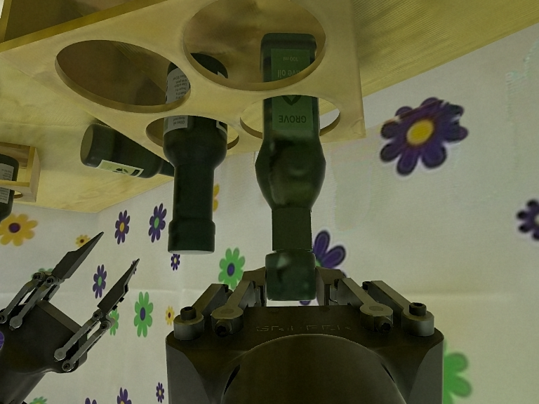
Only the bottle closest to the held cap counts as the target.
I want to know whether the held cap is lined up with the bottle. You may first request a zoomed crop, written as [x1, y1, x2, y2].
[240, 230, 340, 330]
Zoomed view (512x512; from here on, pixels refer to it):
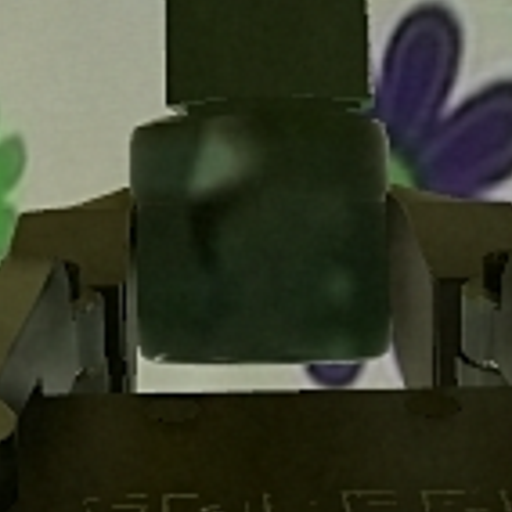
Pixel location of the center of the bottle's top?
(271, 107)
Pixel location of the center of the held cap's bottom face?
(257, 118)
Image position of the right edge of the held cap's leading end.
(383, 116)
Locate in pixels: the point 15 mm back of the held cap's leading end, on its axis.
(260, 243)
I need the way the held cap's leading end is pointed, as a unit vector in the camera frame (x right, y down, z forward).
[-0.02, -0.97, 0.23]
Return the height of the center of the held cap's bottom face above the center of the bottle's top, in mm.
1.2
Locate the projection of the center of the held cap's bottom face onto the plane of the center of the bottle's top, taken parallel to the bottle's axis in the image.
(256, 109)
